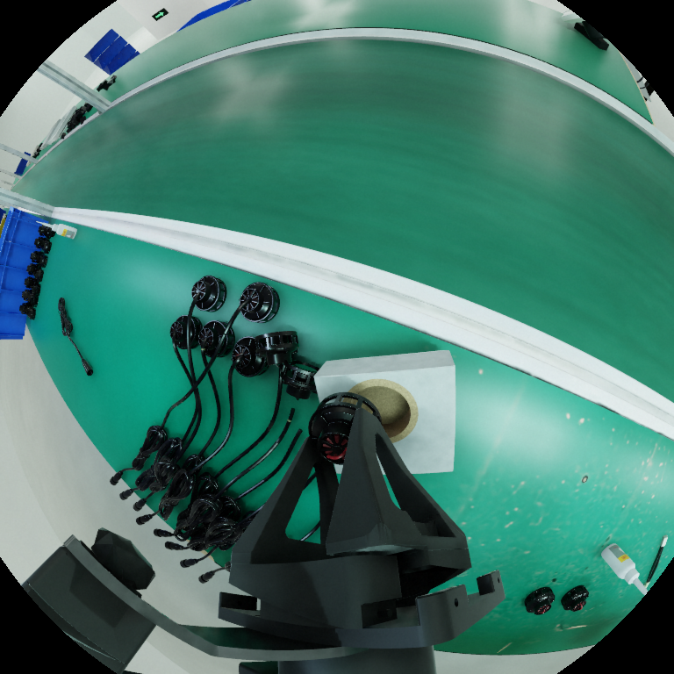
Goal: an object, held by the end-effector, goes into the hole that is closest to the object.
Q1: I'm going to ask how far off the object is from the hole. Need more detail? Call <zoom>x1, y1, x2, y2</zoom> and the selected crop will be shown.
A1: <zoom>260, 340, 420, 500</zoom>
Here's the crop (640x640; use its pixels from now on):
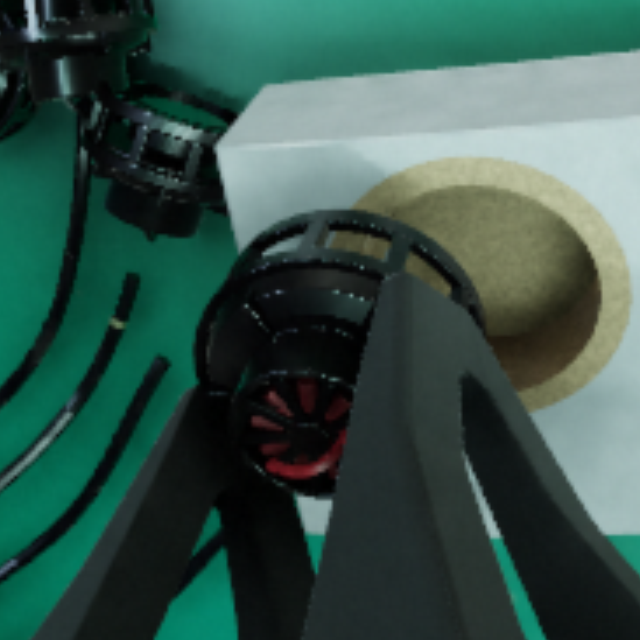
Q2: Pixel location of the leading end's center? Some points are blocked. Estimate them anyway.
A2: [353, 324]
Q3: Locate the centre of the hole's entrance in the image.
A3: [476, 296]
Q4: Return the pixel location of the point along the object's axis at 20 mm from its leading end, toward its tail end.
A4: [320, 409]
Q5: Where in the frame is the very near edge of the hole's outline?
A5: [511, 190]
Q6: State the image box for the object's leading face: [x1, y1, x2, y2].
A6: [226, 207, 487, 426]
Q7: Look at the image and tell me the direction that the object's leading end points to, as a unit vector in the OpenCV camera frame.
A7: [0.24, -0.30, 0.92]
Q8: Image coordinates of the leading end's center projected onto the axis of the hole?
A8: [457, 376]
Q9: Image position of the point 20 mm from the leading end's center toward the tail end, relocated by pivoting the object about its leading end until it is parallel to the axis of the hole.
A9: [319, 406]
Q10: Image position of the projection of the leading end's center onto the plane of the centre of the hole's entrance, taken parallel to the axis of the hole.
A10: [383, 249]
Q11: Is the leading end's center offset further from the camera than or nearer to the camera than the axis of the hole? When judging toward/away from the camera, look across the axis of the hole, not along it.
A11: Nearer
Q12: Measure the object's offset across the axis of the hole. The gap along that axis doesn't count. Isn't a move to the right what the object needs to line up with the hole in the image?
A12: Yes
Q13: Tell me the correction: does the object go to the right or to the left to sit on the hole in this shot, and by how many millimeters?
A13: To the right, 16.6 millimeters
